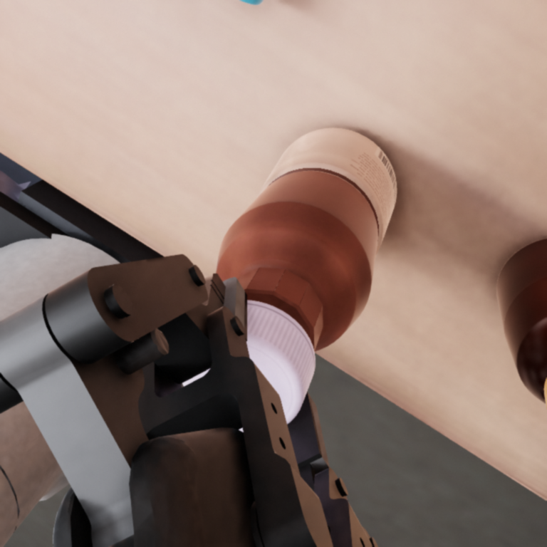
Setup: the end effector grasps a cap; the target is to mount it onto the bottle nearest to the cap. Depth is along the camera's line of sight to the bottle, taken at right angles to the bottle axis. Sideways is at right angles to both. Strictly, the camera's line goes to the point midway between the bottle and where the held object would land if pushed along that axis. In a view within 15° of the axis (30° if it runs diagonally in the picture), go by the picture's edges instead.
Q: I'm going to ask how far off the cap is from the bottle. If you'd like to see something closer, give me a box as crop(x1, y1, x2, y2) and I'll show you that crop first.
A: crop(150, 240, 370, 460)
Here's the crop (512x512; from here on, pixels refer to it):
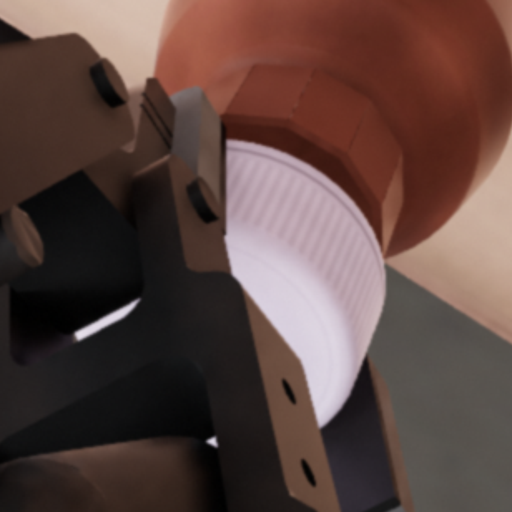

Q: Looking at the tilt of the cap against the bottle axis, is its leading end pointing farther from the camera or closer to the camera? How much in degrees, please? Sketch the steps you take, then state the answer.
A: Leading end at [247, 256]
10 mm back along its center line: [226, 299]
If it were straight, that would be at [226, 298]
The difference has a component of 0.9 px farther from the camera
At about 5.43 px/mm, that's 0.9 / 5.43 = 0.2 mm
Its back end leans asin(0.2 / 10) = 1° that way, so its leading end points closer to the camera
Answer: 1 degree closer

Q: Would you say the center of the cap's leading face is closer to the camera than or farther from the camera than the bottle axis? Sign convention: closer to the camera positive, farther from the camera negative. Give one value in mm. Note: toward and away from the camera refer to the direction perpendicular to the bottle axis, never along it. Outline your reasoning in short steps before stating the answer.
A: Leading end at [247, 256], bottle at [263, 220]
Gap along the axis ≈ 2.1 mm
Pushed straight on, it lands at [251, 248]
Its miss has a component of 30.7 px farther from the camera
Scale that way ≈ 5.38 px/mm
Offset = 30.7 / 5.38 = 5.7 mm
Answer: -5.7
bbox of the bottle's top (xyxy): [149, 113, 383, 319]
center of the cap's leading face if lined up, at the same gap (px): [259, 228]
